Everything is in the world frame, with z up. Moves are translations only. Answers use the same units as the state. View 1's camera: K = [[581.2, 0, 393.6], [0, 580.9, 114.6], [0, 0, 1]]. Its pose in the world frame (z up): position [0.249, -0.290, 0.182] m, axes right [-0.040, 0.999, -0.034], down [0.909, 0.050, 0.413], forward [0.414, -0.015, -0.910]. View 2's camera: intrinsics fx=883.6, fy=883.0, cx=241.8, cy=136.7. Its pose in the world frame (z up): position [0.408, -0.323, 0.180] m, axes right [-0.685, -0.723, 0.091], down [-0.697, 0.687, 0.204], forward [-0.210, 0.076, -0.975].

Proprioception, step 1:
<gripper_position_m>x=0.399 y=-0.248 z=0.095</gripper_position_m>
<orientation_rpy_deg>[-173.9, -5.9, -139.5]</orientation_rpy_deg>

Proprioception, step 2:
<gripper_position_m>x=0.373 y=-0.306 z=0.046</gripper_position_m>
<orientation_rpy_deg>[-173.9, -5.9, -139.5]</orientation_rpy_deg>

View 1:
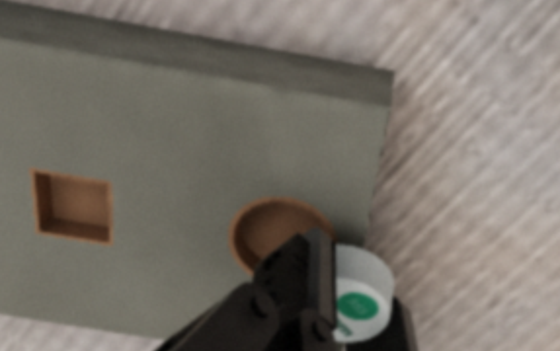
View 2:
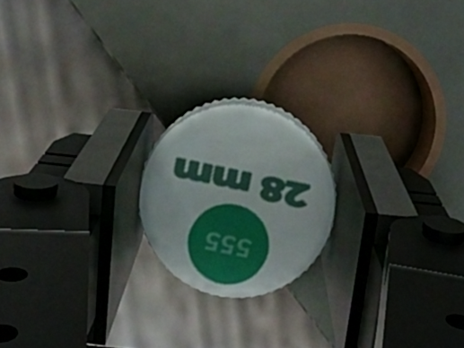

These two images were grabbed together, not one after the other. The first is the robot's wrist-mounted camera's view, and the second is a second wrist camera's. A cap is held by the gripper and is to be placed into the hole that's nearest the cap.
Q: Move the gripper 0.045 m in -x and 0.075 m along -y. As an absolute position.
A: x=0.328 y=-0.381 z=0.046

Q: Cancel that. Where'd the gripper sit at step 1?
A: x=0.399 y=-0.248 z=0.095

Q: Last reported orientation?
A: [-173.9, -5.9, -139.5]
